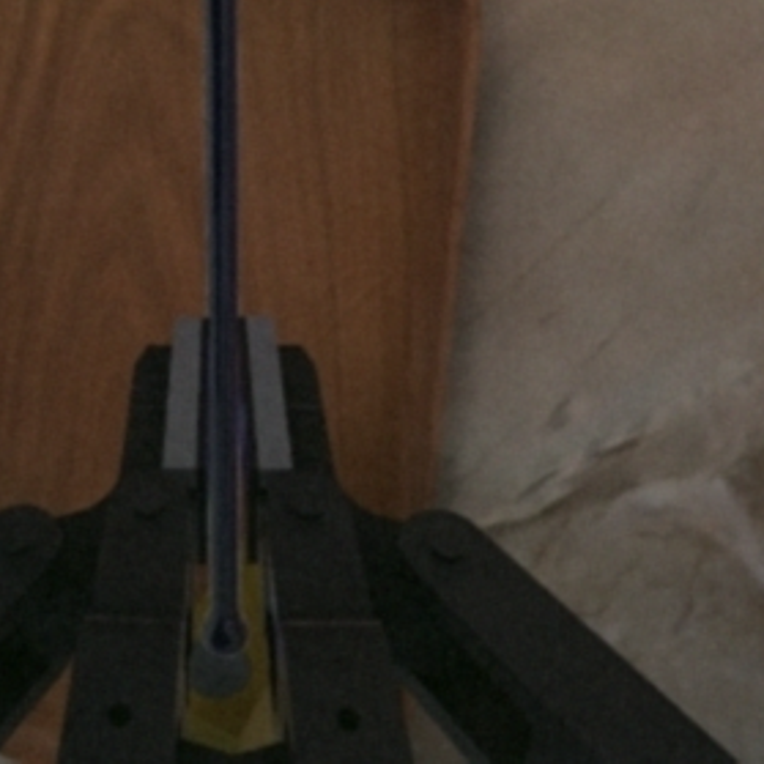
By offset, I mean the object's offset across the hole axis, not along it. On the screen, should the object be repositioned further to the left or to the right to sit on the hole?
It should be repositioned further to the left.
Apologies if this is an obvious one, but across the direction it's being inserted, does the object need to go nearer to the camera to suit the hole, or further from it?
further
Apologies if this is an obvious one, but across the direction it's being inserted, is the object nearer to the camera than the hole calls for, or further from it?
nearer
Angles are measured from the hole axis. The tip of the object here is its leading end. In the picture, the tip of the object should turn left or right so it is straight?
left
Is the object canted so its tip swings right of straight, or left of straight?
Right
